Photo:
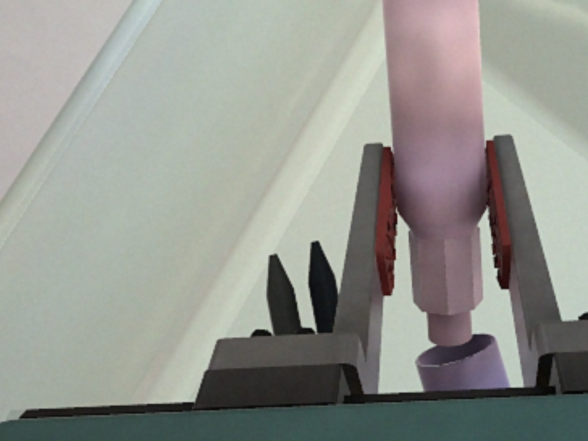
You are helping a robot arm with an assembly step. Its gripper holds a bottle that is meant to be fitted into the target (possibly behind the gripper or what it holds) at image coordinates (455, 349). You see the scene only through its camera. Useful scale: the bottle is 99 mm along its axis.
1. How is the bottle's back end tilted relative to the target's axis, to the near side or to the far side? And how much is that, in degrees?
13 deg to the near side
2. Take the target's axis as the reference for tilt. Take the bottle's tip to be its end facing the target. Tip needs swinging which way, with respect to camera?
Toward the camera.
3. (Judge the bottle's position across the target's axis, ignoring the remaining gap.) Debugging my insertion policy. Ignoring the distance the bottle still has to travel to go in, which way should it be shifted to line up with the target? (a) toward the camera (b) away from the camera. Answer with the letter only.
b
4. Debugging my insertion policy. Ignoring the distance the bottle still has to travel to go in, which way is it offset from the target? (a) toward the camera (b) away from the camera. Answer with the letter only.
a
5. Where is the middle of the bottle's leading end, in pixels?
(450, 335)
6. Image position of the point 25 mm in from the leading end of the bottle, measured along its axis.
(445, 254)
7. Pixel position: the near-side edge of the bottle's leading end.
(452, 346)
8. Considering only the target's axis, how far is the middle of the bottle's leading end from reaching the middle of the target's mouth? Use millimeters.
5.6 mm
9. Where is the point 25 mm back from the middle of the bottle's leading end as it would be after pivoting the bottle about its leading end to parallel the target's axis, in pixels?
(425, 254)
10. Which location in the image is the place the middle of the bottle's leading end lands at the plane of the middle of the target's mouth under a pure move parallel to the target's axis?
(455, 354)
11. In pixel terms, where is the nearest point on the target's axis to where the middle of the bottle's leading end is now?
(450, 331)
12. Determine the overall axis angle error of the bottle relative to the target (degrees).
18
